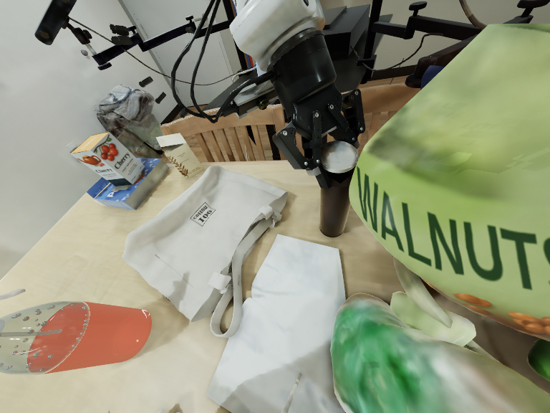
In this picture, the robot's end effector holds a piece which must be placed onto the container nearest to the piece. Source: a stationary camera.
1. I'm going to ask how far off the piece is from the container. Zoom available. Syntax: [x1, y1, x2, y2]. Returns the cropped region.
[280, 120, 380, 220]
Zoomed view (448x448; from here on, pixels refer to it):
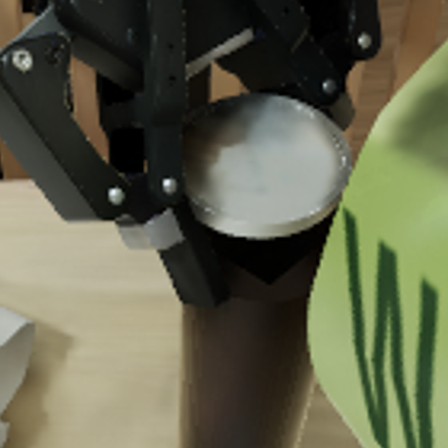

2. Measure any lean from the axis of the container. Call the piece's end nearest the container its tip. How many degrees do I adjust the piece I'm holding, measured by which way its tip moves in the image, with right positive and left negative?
6°

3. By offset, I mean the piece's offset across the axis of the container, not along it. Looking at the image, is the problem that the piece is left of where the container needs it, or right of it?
It's left of it.

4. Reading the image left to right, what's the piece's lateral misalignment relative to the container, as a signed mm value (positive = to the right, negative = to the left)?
-6 mm

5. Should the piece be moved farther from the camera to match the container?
No

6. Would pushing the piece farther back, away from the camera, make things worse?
Yes

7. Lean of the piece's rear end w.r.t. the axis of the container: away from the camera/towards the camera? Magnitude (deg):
Towards, 5°

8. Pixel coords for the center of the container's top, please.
[264, 241]

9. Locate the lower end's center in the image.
[254, 170]

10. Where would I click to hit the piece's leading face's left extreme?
[167, 161]

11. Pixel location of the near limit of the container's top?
[257, 301]

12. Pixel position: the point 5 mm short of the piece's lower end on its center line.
[257, 159]

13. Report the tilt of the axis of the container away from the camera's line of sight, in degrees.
45°

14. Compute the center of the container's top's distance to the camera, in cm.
29.2 cm

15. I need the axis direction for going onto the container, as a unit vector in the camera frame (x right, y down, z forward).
[0.19, 0.57, 0.80]

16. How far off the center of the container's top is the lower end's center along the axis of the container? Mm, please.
23 mm

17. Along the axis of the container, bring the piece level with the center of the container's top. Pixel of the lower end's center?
[248, 223]

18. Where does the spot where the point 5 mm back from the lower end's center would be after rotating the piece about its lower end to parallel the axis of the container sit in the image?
[255, 158]
